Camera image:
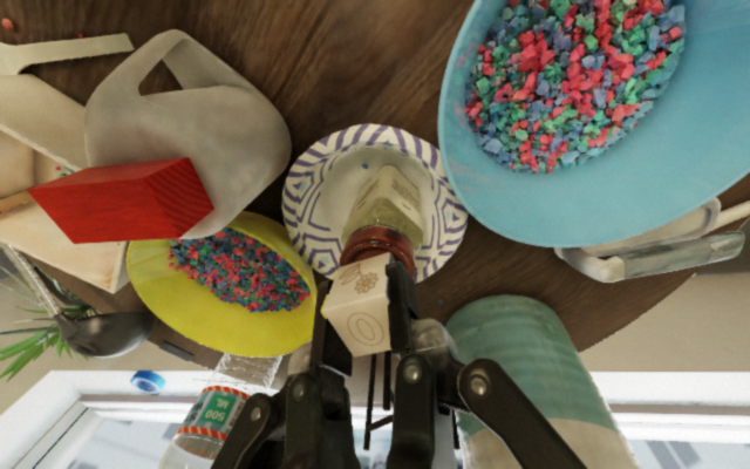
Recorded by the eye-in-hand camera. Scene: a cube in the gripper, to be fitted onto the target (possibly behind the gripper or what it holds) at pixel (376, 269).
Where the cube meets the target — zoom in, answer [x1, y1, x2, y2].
[290, 180, 480, 370]
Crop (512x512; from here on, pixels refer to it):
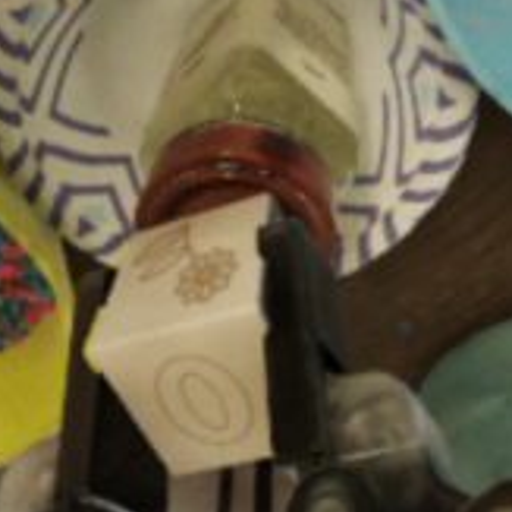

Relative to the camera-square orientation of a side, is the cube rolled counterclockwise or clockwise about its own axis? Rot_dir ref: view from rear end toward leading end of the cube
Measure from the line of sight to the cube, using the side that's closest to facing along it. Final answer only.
Counterclockwise

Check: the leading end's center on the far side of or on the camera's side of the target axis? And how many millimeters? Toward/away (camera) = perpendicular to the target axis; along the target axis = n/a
6.5 mm to the camera's side

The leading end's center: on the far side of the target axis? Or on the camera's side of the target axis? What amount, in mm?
6.5 mm to the camera's side
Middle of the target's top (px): (233, 239)
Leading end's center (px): (229, 275)
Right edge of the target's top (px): (335, 254)
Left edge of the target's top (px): (131, 224)
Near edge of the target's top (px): (245, 154)
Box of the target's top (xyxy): [132, 154, 335, 311]
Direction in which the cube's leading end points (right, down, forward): [0.11, -0.49, 0.87]
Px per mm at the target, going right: 4.7
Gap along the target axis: 17.7 mm
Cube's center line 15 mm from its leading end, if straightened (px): (220, 336)
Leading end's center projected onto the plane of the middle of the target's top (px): (237, 215)
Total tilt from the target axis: 4°
